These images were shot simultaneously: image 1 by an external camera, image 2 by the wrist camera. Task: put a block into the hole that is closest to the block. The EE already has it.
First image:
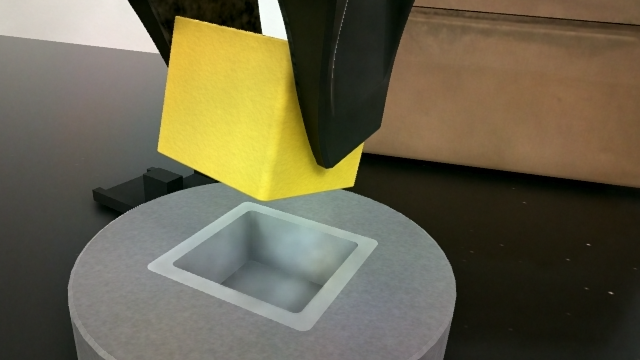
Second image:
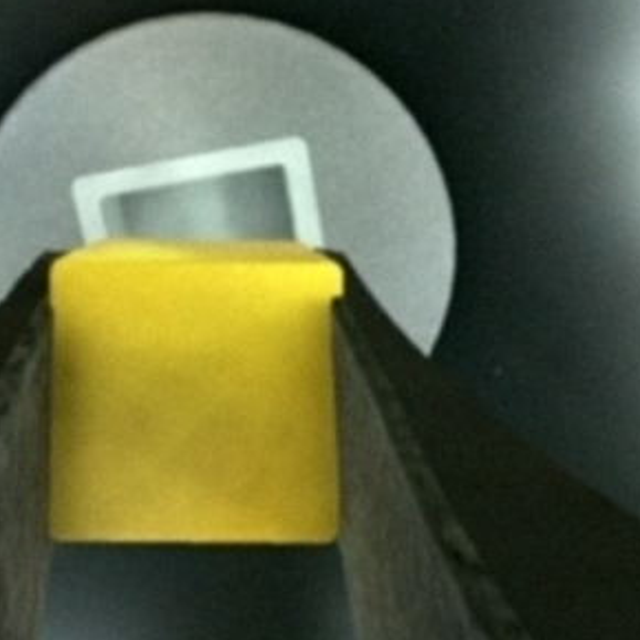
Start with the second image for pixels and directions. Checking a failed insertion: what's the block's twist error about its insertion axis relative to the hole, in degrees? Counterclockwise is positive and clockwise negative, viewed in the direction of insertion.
-12°
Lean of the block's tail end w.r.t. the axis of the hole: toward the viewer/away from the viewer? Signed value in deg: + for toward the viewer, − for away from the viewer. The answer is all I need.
12
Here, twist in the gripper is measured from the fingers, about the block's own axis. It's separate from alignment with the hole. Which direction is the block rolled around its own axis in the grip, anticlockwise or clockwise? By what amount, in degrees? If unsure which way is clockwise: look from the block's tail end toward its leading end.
clockwise, 1 deg
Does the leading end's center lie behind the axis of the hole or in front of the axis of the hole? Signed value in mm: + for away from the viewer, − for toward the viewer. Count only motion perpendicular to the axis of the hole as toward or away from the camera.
4.6
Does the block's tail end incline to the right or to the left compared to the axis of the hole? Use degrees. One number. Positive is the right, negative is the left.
0
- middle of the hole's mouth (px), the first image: [270, 253]
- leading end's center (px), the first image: [258, 169]
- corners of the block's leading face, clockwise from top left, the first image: [154, 150], [255, 146], [355, 186], [262, 203]
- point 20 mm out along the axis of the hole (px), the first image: [272, 186]
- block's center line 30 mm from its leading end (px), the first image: [282, 43]
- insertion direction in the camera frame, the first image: [-0.06, 0.91, 0.41]
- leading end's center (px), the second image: [200, 343]
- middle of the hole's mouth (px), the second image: [208, 266]
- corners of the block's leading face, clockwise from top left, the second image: [94, 238], [309, 241], [305, 447], [91, 445]
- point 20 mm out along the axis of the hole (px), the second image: [204, 303]
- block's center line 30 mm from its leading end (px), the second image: [194, 398]
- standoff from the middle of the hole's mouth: 25.9 mm
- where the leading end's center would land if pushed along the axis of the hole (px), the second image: [206, 287]
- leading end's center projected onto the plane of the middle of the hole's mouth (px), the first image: [257, 259]
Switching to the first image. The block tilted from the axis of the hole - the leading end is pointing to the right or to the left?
left
